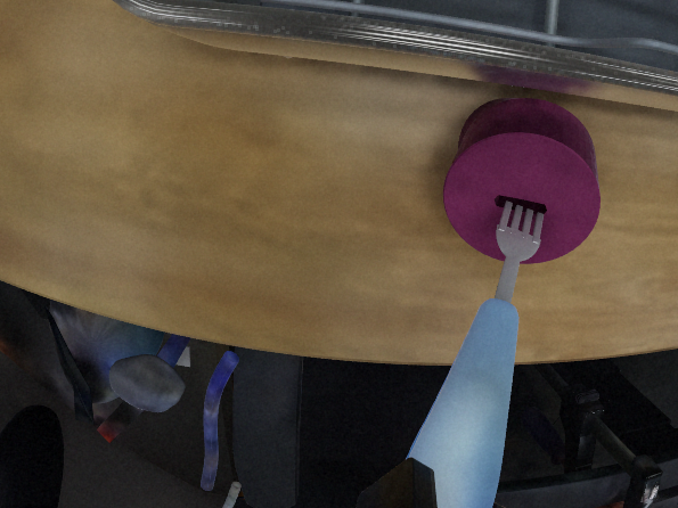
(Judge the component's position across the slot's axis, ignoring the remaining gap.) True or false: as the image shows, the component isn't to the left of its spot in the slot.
True
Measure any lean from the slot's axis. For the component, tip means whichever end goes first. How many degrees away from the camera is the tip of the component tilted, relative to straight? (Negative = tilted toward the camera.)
-3°
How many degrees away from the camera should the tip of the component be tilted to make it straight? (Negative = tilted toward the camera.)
3°
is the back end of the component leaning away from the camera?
yes
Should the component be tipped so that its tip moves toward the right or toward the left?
Its tip should move toward the left.
